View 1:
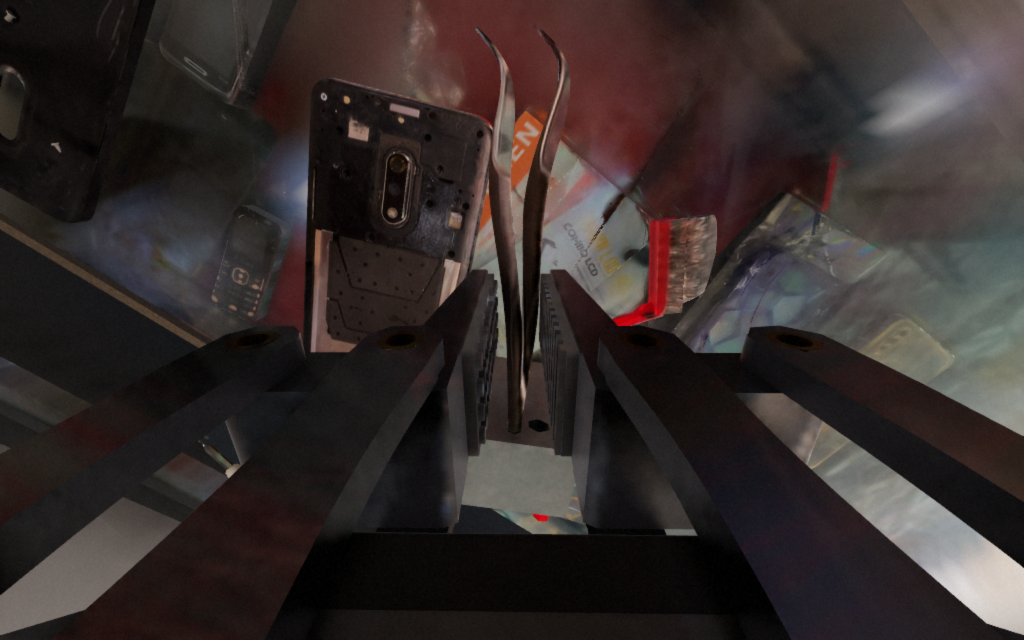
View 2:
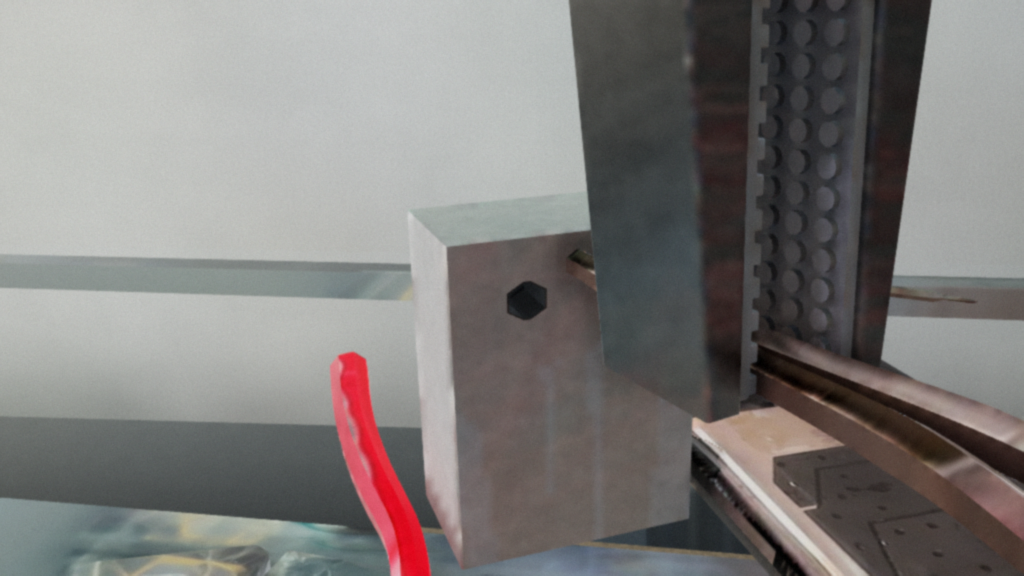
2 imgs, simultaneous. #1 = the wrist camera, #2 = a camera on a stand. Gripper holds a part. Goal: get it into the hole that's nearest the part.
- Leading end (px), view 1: (514, 429)
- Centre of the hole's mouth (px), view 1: (538, 425)
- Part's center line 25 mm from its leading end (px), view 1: (516, 365)
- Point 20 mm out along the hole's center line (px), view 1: (548, 378)
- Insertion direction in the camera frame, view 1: [-0.15, 0.93, 0.33]
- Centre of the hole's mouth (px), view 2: (527, 300)
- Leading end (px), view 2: (577, 263)
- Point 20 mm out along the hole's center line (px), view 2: (569, 338)
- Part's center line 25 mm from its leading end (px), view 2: (658, 303)
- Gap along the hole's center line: 1.5 mm
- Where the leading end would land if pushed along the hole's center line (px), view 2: (574, 260)
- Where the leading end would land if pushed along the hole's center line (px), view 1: (513, 433)
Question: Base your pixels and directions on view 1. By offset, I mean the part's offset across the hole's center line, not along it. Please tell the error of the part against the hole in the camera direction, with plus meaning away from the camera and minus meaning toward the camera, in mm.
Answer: -7.5 mm
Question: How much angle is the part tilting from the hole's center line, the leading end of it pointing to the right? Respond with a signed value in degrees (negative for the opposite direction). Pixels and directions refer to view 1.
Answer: +7
